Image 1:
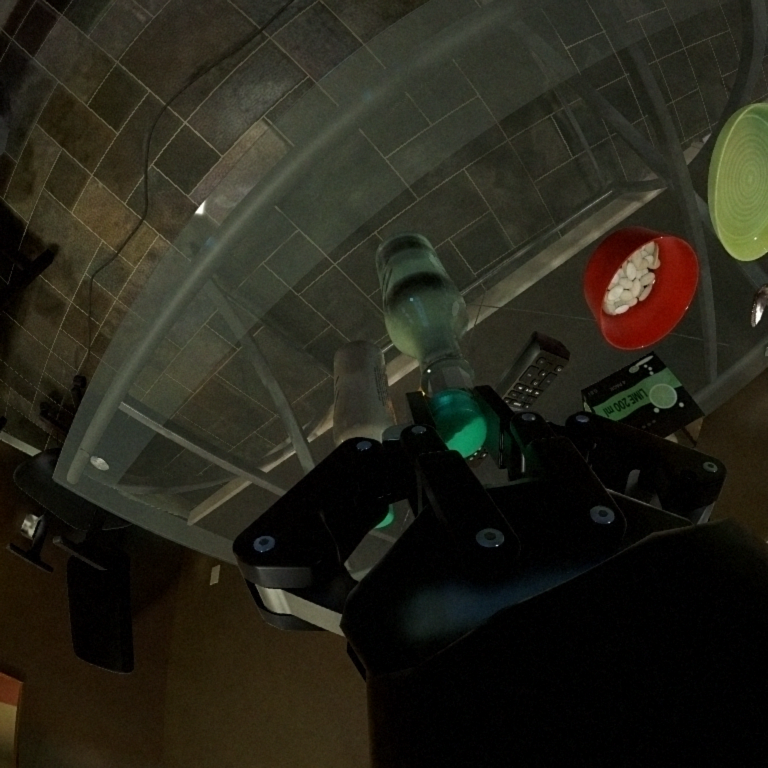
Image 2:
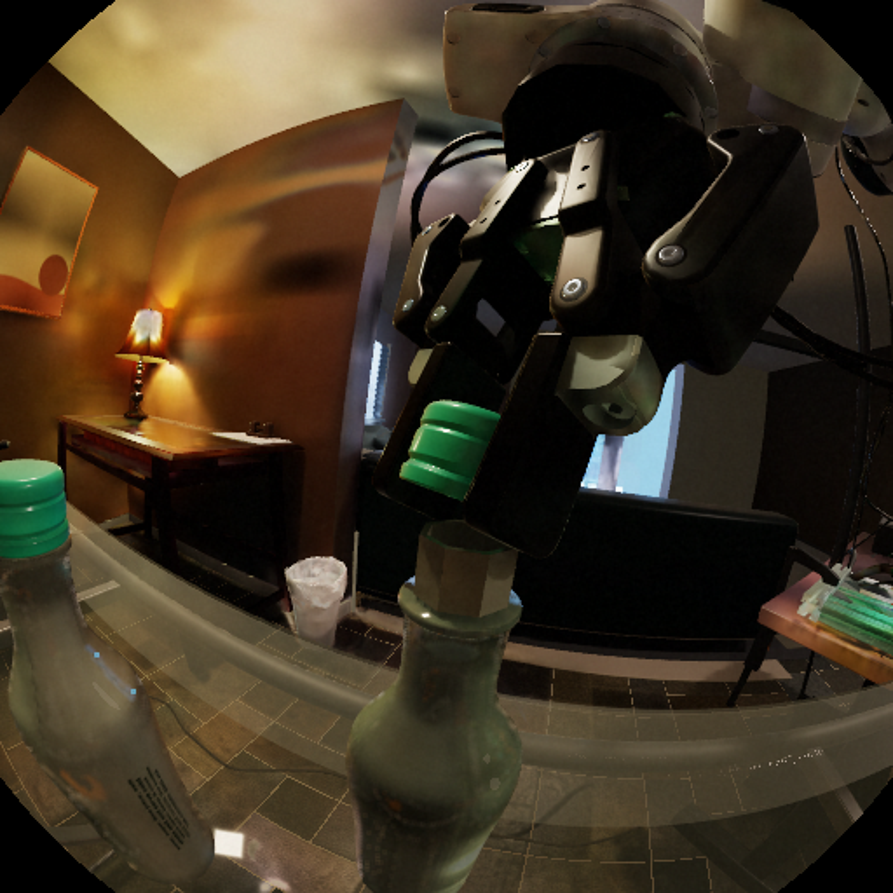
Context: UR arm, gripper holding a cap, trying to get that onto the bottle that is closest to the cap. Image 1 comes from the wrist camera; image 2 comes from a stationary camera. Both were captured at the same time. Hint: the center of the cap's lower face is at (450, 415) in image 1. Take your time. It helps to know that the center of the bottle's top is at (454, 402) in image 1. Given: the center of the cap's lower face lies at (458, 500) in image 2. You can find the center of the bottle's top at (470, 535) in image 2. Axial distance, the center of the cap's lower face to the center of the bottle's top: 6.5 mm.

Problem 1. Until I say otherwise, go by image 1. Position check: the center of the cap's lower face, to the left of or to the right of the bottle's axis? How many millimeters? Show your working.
Leading end at (450, 415), bottle at (454, 402)
Gap along the axis ≈ 6.5 mm
Pushed straight on, it lands at (446, 404)
Its miss has a component of 8.4 px to the left
Scale that way ≈ 2.22 px/mm
Offset = 8.4 / 2.22 = 3.8 mm
Answer: left, 3.8 mm
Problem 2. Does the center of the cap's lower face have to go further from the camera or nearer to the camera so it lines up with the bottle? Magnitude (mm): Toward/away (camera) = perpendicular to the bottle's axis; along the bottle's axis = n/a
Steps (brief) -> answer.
Image 1: leading end at (450, 415), bottle at (454, 402)
Image 2: leading end at (458, 500), bottle at (470, 535)
Let g be the gap along the axis, d the offset away from image 1's camera, and s the offset to the right in image 1
s ≈ -3.8 mm
In image 1 it looks 4.9 mm out along the axis: 0.74 g + 0.68 d + 0.01 s = 4.9
In image 2 it looks 6.7 mm out along the axis: 0.95 g - 0.27 d - 0.15 s = 6.7
Solving: g = 6.5 mm, d = 0.2 mm
Answer: nearer, 0.2 mm
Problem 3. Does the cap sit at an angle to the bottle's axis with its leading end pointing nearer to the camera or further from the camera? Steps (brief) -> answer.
If it were straight, the cap would be seen about 49° from end-on
It's seen about 31° from end-on
Its rear end leans 49 - 31 = 18° nearer to the camera, so its leading end points further from the camera
Answer: further
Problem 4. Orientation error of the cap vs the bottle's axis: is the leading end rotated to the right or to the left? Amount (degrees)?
left, 4 degrees
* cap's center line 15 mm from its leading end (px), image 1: (457, 432)
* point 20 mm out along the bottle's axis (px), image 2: (483, 436)
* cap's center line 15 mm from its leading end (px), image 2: (483, 431)
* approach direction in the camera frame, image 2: [-0.12, 0.99, 0.10]
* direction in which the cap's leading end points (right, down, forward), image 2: [-0.35, 0.93, -0.13]
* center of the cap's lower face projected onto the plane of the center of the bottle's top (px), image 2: (454, 530)
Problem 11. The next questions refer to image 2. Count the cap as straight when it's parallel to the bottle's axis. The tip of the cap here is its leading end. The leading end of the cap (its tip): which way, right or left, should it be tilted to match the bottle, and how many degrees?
Right, 13°
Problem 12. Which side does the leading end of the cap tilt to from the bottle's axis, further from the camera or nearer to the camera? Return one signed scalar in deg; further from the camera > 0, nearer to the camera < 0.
-14
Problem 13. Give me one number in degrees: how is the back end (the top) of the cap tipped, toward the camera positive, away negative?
-14°
